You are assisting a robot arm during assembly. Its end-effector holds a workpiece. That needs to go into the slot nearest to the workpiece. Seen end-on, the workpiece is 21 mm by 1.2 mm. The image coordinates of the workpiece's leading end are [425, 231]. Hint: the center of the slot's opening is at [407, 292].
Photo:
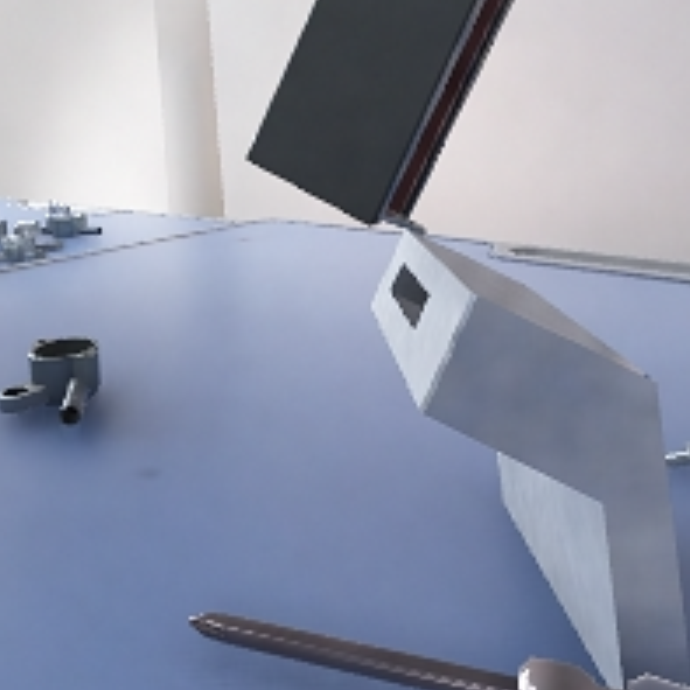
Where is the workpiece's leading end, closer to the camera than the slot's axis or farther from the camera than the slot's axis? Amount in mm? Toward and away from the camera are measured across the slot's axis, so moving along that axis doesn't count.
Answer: Unclear from this view: probably between 11.0 mm closer and 1.0 mm closer. A closer look or another angle would help.
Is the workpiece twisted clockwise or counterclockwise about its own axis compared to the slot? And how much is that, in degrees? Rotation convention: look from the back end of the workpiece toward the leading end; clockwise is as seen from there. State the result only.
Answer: Clockwise, 2°
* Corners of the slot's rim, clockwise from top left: [403, 261], [430, 295], [413, 331], [389, 290]
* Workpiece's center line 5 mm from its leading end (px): [398, 219]
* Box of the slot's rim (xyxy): [389, 261, 430, 331]
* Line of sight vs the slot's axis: 76°
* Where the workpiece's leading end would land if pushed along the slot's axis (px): [436, 236]
